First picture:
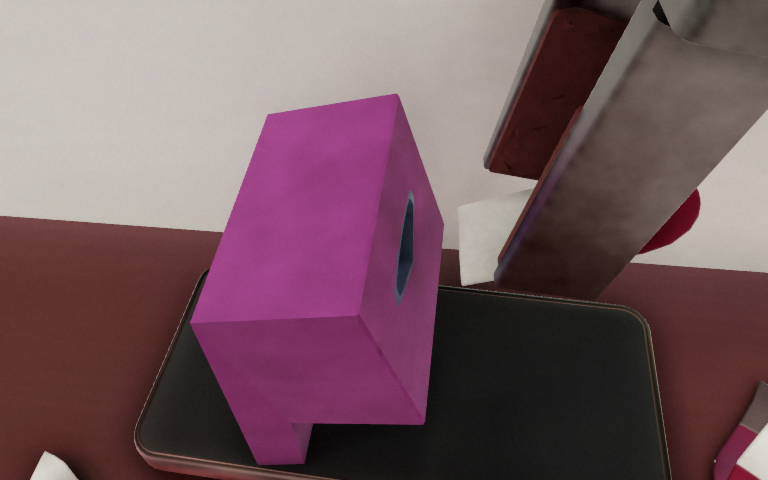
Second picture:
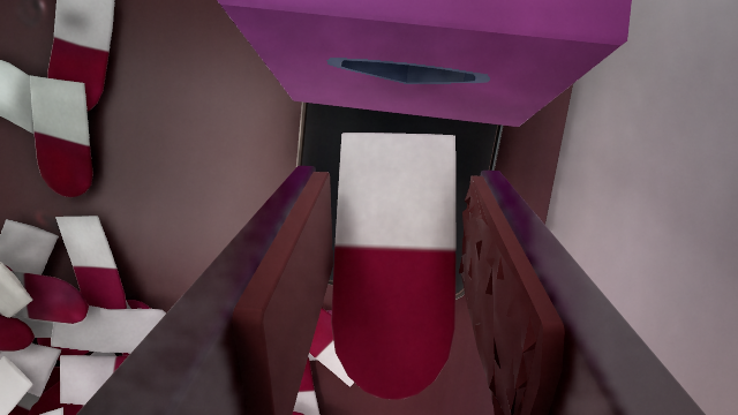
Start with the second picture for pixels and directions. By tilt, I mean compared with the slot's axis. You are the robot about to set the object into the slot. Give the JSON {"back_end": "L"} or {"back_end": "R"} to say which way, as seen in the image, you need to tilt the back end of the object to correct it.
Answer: {"back_end": "L"}

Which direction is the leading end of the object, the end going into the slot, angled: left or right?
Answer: left

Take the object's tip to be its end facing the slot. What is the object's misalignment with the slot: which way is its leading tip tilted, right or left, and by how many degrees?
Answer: Left, 5.6 degrees

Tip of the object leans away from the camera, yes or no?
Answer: Yes

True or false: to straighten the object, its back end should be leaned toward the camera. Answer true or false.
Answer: false
